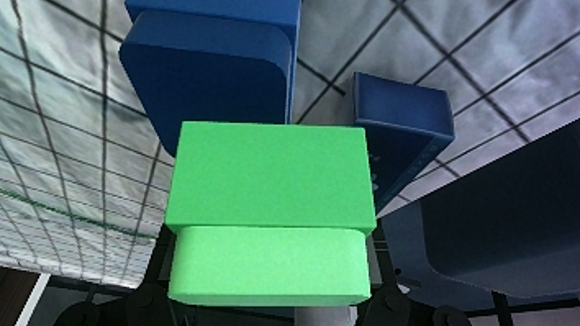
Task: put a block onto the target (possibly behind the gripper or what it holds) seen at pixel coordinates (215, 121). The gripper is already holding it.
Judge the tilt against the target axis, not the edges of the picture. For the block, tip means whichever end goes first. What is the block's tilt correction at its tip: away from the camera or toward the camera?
The tip needs 3° away from the camera.
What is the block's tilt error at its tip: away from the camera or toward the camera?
The tip is off by 3° toward the camera.
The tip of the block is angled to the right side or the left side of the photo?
It is angled to the left side.
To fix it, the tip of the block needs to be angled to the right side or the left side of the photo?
It needs to be angled to the right side.
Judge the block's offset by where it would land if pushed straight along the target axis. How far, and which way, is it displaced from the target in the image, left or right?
29.5 mm right
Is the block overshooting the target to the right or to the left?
right
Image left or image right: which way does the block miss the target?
Image right
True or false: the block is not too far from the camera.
False
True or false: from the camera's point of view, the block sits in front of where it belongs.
False
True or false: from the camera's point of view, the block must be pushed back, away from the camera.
False
